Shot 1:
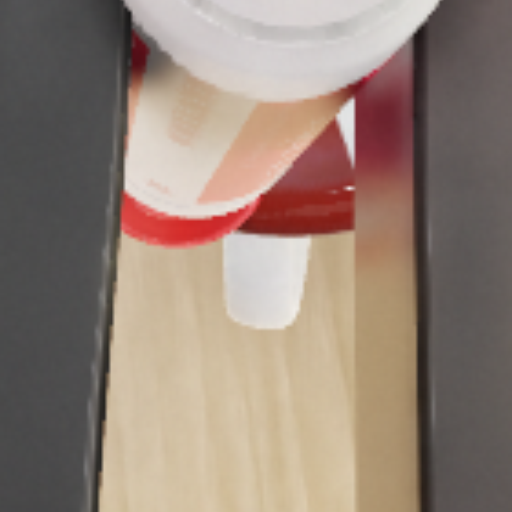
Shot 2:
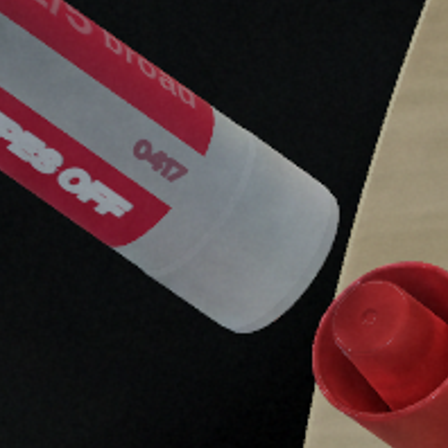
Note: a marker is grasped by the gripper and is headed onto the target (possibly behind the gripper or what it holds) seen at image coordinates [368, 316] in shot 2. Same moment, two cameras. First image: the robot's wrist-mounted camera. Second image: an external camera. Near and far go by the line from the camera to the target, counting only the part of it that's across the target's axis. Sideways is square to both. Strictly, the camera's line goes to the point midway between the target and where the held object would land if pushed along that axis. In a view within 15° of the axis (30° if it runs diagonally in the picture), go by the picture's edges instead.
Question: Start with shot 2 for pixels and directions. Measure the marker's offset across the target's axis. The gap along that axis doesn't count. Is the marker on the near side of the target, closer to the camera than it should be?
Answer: No

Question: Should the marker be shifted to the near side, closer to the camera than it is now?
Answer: Yes

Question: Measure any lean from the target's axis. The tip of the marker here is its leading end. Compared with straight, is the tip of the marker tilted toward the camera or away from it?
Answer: The tip is tilted 25° toward the camera.

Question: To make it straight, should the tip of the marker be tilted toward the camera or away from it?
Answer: The tip should be tilted 25° away from the camera.
